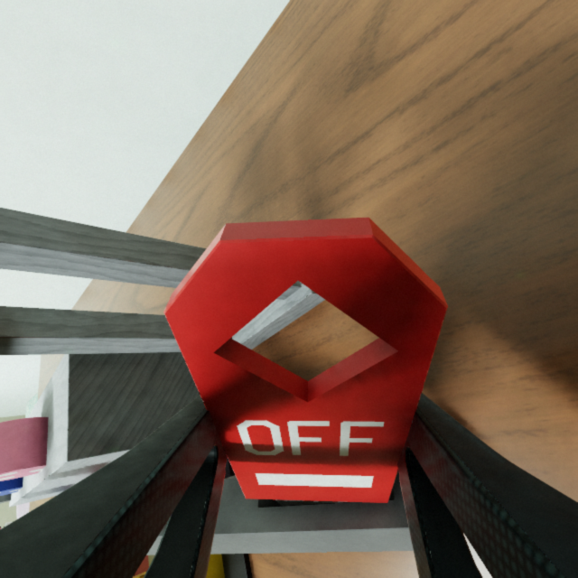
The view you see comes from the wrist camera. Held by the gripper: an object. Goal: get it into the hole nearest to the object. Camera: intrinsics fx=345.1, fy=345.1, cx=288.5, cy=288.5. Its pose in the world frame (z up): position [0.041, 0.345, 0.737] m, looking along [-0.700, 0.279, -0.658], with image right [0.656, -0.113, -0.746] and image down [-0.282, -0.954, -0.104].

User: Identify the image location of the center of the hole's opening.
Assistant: [322, 492]
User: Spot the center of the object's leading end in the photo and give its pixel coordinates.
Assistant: [315, 492]
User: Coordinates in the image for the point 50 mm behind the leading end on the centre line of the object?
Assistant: [308, 406]
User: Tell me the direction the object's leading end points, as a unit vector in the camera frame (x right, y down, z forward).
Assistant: [0.08, 0.76, 0.65]
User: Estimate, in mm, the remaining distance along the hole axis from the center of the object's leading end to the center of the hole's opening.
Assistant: 6.8 mm
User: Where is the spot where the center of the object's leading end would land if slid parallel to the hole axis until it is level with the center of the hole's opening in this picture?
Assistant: [321, 500]
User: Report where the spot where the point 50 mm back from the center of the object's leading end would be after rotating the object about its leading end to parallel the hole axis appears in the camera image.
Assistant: [248, 409]
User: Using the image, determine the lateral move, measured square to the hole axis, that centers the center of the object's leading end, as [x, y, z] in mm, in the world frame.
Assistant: [-0.6, 1.9, -1.2]
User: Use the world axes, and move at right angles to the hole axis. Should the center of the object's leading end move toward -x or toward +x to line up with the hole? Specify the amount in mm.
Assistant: -x, 0.6 mm
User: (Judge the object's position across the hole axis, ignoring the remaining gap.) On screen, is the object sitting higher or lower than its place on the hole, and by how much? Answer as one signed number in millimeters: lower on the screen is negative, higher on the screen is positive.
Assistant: -2.3 mm
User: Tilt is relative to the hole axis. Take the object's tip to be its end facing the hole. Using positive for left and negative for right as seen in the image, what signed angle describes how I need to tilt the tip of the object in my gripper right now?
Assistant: -16°
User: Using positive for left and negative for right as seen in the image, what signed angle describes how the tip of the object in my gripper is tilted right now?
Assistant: 16°
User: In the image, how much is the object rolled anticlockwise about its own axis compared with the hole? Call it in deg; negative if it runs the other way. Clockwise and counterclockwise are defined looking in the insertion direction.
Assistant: 1
